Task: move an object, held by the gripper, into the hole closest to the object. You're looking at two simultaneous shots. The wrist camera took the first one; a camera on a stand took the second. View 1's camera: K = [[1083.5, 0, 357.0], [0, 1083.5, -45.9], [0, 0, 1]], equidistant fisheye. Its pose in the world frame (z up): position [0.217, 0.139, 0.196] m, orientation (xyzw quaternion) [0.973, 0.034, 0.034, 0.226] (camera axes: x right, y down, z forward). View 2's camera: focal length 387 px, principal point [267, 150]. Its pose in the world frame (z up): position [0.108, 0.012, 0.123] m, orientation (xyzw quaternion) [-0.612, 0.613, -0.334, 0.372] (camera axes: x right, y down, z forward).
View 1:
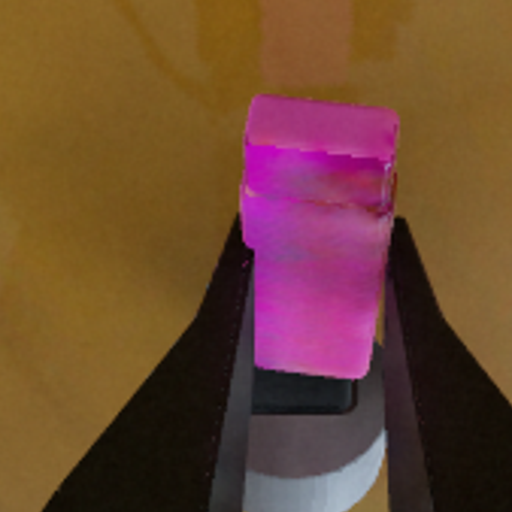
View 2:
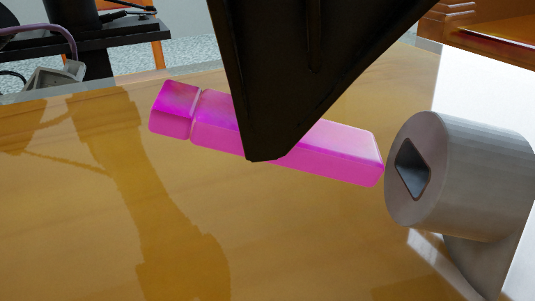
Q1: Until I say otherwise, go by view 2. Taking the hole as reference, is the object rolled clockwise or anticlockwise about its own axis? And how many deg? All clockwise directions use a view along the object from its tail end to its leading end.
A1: 7.6° clockwise

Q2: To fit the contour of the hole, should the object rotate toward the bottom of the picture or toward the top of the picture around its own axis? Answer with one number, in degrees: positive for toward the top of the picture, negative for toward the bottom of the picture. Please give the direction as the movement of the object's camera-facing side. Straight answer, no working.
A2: 7.6

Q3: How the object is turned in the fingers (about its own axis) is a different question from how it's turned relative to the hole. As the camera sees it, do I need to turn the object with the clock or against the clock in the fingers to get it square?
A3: against

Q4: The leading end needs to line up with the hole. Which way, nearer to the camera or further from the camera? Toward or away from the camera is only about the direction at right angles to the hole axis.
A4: Nearer

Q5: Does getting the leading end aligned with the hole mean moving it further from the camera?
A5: No

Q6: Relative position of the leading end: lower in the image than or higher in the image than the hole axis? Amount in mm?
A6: 0 mm

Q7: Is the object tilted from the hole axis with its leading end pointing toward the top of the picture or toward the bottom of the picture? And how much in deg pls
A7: 2.3° down

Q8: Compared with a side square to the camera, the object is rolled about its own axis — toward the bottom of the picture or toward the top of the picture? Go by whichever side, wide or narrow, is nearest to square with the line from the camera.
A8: Down

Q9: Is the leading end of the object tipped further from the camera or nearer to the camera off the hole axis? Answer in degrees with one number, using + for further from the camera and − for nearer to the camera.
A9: 0.9

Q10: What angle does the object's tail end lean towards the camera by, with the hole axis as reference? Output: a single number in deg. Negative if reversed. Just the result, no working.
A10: 0.9
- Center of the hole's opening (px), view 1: [292, 386]
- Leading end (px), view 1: [310, 353]
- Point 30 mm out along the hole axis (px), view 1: [293, 319]
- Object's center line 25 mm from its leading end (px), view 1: [313, 297]
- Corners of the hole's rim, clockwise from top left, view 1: [235, 360], [350, 360], [352, 411], [234, 411]
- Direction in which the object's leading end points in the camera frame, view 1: [-0.06, 0.70, 0.71]
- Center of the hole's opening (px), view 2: [411, 167]
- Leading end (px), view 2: [375, 160]
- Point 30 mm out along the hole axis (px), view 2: [330, 150]
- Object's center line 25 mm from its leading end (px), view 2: [309, 143]
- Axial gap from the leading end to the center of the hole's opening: 12 mm
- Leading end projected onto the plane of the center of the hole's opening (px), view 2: [405, 166]
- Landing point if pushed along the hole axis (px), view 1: [310, 378]

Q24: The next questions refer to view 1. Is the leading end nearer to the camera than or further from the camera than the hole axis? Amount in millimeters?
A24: 2 mm further

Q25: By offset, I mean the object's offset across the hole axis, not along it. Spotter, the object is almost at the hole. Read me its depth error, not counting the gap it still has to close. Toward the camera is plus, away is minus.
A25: -2 mm

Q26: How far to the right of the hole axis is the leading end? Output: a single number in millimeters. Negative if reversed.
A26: 3

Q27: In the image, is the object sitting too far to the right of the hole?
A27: Yes
